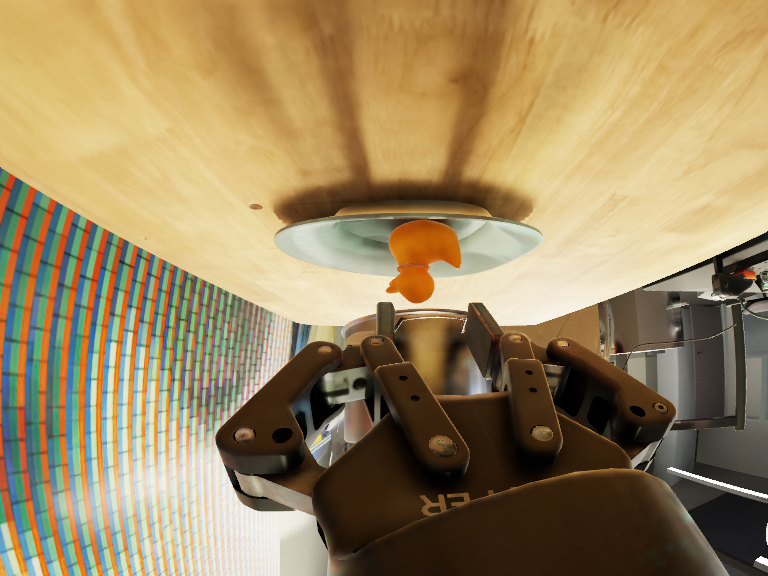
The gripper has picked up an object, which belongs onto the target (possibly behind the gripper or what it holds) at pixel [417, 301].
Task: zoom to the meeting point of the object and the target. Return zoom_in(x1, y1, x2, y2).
zoom_in(310, 230, 520, 440)
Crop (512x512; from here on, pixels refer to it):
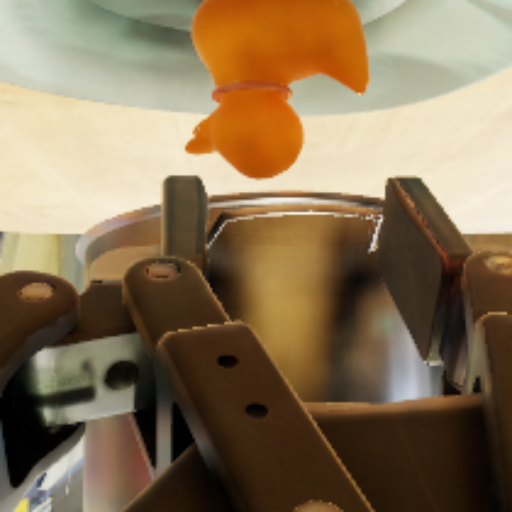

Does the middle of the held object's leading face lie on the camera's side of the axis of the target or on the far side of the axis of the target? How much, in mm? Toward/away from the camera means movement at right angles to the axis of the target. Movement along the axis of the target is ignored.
Unclear from this view: somewhere between 13 mm to the camera's side and 2 mm to the far side. A closer look or another angle would help.

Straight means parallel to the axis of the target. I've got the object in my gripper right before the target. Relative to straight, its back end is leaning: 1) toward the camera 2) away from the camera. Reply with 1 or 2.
1

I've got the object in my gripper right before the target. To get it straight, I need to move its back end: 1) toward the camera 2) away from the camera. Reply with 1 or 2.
2

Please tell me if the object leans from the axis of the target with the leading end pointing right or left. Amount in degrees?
2° left

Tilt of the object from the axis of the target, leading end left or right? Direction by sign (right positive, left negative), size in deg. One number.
-2

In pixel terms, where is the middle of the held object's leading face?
(260, 248)

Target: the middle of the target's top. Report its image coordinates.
(260, 174)

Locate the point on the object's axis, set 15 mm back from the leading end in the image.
(262, 304)

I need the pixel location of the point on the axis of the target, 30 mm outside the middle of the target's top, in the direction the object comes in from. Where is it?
(261, 287)

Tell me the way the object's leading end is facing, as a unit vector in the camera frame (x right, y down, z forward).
[-0.01, -0.92, 0.38]

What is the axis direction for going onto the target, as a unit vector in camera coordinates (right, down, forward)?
[0.01, -0.98, 0.22]

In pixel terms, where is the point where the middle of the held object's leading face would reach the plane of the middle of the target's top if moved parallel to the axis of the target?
(259, 173)

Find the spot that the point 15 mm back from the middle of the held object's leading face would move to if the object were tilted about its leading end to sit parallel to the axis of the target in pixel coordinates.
(260, 306)
